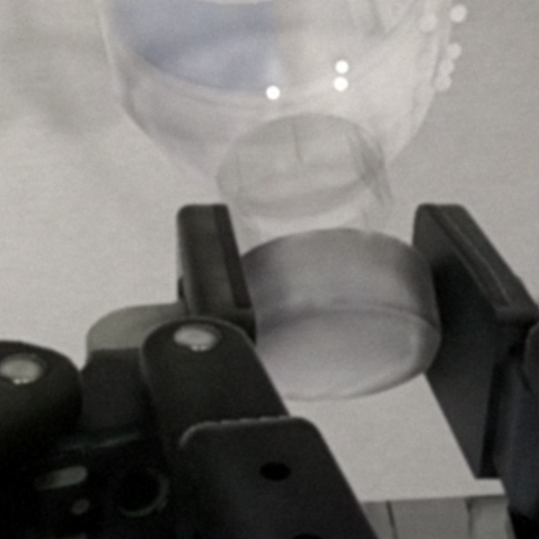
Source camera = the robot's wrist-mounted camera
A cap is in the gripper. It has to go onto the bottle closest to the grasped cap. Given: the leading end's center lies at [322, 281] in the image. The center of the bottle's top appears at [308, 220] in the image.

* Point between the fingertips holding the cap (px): [316, 266]
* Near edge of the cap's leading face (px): [311, 226]
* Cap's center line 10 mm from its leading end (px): [330, 345]
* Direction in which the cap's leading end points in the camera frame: [-0.02, -0.81, 0.58]
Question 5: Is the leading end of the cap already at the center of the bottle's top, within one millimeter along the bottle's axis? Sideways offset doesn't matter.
No
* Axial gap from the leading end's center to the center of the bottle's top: 0.8 cm
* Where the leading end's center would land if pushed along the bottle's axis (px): [315, 240]
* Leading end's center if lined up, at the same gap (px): [315, 261]
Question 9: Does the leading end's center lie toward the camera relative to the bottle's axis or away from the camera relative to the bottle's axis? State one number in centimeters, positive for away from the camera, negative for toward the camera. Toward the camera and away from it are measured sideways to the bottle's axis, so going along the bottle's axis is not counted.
0.4
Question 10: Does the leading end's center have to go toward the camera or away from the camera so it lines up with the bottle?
Toward
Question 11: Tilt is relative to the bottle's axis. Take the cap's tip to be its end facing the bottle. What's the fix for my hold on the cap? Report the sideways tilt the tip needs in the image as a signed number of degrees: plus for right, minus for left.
-2°
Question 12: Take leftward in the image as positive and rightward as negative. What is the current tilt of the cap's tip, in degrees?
-2°
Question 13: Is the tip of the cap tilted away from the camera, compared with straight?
No
